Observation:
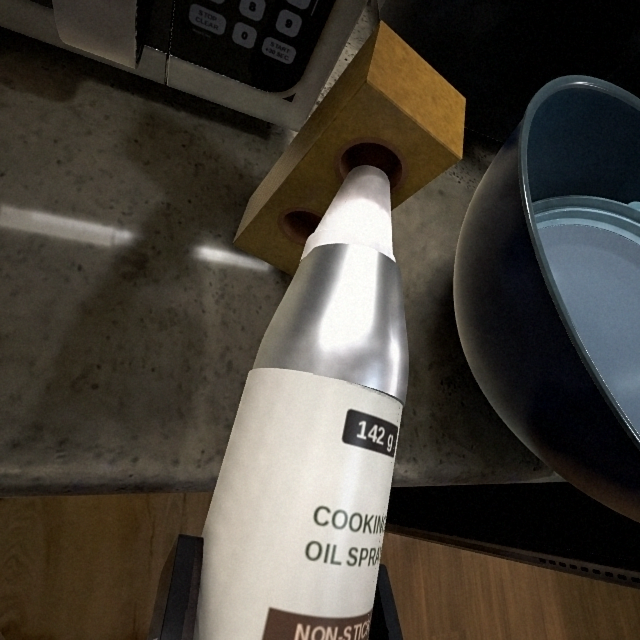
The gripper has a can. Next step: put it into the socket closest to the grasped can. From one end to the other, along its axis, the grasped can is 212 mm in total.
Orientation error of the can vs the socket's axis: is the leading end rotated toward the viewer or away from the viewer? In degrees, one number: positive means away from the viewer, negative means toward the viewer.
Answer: -7

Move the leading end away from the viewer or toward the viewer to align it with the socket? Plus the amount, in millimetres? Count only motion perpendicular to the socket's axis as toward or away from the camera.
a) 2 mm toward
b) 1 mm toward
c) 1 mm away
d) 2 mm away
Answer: d

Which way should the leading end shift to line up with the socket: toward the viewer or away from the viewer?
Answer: away

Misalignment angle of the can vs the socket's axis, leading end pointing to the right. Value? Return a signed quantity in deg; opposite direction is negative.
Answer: 1

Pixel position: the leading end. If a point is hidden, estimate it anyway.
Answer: [369, 176]

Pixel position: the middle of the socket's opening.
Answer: [370, 169]

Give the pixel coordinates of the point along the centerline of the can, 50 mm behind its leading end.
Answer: [345, 281]

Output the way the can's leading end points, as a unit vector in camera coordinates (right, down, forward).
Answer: [0.22, -0.92, 0.34]

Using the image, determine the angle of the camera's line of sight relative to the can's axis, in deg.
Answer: 49°

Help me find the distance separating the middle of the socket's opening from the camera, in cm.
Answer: 18.4 cm

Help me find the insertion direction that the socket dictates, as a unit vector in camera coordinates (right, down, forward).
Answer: [0.20, -0.87, 0.45]

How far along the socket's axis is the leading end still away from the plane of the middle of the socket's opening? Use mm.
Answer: 6 mm

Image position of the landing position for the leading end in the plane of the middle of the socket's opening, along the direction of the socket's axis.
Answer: [371, 166]

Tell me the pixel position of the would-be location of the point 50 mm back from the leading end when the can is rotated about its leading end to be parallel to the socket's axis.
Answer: [348, 274]
